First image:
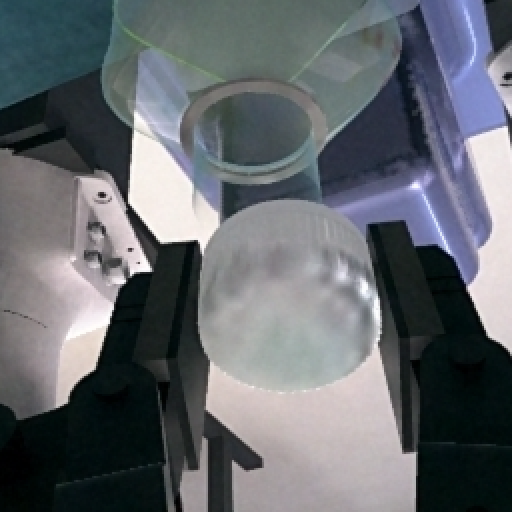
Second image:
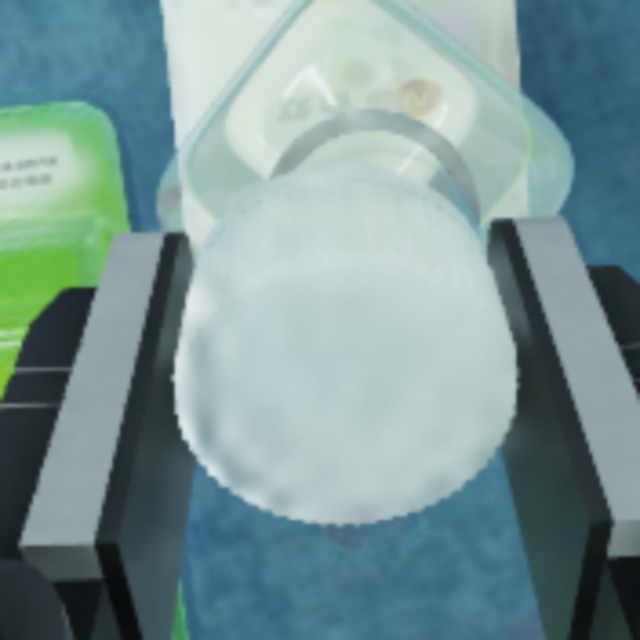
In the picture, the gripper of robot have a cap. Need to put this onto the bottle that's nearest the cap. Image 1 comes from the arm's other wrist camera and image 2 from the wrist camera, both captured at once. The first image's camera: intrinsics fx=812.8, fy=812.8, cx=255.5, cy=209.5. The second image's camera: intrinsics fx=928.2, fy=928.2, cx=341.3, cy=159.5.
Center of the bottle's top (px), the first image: [253, 136]
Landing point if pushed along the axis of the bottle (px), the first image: [275, 135]
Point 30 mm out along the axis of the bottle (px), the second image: [383, 281]
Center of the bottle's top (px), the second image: [370, 219]
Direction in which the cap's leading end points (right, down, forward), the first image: [-0.01, -0.58, 0.82]
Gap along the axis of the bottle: 35 mm
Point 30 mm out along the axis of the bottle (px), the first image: [259, 248]

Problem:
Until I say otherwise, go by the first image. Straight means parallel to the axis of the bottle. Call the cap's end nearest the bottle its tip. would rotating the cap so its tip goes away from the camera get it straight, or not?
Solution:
no

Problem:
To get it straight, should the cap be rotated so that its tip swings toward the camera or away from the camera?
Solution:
Toward the camera
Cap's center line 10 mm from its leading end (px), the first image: [288, 303]
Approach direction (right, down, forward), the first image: [-0.04, -0.77, 0.63]
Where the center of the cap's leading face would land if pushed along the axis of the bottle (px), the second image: [338, 218]
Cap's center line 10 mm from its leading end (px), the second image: [344, 353]
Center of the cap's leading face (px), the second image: [341, 295]
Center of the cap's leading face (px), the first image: [286, 268]

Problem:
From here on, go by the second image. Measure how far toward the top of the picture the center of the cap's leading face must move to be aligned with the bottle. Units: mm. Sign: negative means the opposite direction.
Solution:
0
